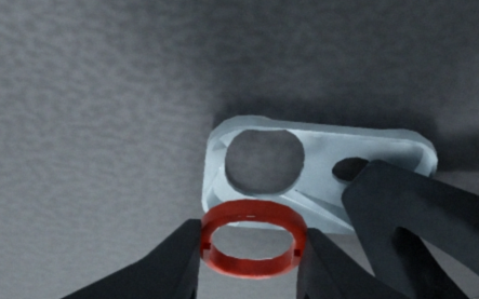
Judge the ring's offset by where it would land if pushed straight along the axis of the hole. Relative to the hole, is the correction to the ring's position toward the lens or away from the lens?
Away from the lens
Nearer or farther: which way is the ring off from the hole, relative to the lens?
Nearer
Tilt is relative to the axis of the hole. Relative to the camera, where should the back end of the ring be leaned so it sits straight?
Toward the camera
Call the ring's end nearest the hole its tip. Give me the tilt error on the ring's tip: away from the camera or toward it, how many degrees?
Toward the camera, 9°
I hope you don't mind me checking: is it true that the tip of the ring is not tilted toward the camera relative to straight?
No
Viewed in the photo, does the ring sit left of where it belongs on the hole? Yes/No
Yes
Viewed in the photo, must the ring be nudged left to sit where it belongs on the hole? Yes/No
No
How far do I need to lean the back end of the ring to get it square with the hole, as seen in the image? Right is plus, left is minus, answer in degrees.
2°
